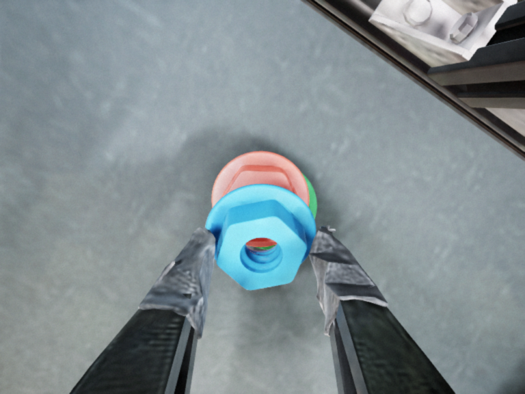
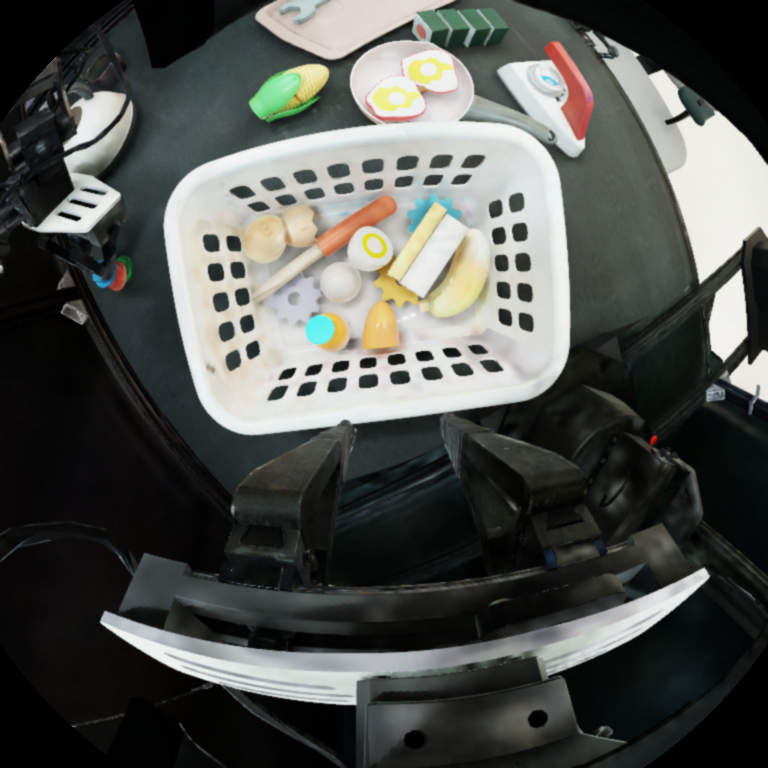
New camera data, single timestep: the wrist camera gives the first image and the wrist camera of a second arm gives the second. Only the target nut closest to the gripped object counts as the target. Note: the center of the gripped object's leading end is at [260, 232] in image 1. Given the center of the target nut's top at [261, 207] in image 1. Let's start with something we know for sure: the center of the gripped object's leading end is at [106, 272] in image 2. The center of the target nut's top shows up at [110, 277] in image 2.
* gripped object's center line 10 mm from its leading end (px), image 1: [261, 250]
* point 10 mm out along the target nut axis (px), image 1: [261, 214]
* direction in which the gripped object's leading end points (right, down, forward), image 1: [-0.02, -0.47, 0.88]
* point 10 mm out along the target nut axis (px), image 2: [104, 277]
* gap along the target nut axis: 9 mm
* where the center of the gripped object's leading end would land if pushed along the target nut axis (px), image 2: [111, 272]
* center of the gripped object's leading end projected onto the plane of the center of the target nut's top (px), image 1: [260, 224]
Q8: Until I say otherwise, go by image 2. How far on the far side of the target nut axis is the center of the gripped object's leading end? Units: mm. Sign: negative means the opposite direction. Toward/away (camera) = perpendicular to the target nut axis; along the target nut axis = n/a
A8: -2
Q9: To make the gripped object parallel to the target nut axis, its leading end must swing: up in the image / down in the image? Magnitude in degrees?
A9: up, 15 degrees
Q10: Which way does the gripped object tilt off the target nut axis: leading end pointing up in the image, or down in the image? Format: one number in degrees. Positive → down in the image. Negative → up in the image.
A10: +15
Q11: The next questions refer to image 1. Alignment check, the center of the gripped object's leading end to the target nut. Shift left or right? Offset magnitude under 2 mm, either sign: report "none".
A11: none
